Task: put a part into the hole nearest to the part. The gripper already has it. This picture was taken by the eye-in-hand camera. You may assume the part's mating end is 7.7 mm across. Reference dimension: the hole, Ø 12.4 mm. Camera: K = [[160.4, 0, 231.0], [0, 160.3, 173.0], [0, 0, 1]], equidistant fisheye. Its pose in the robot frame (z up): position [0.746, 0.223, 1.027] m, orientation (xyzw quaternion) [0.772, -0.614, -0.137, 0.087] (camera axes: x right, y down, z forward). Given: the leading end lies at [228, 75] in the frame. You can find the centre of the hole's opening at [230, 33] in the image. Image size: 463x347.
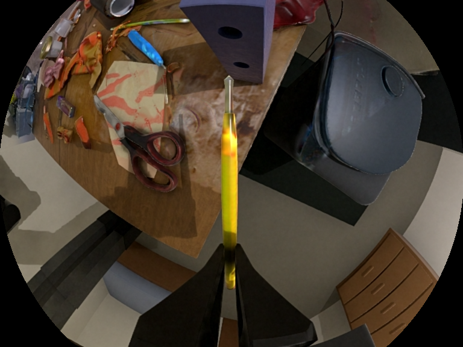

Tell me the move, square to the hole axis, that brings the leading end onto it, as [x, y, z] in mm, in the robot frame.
[0.0, 4.3, 1.1]

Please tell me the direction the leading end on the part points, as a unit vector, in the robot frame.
[0.98, 0.21, 0.03]

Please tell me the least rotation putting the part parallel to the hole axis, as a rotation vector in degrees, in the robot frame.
[0, 2, -12]

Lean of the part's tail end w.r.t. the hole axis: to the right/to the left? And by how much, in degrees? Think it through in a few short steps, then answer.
Leading end at [228, 75]
50 mm back along its center line: [229, 177]
If it were straight, that would be at [208, 175]
The difference has a component of 20.8 px to the right
At about 1.98 px/mm, that's 20.8 / 1.98 = 10.5 mm
Its tail end leans asin(10.5 / 50) = 12° that way, so its leading end points to the left
=> 12° right

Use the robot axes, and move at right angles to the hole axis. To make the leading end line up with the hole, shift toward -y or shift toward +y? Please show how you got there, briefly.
Move to the right ≈ -4.5 mm, along [0.00, -0.98, -0.21]
Move further from the camera ≈ -0.1 mm, along [0.00, 0.21, -0.98]
y: -4.5 × -0.98 + -0.1 × 0.21 = 4.4 mm
=> +y

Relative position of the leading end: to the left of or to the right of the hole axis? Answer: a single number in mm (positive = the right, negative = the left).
4.5

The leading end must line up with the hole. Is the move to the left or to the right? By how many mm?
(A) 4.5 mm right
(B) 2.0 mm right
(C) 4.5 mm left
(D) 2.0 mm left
C
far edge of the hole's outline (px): [228, 38]
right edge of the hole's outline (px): [242, 36]
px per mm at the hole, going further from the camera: 0.9
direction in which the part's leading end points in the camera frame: [0.00, -0.94, -0.34]
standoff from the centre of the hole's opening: 23.1 mm
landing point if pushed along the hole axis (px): [239, 35]
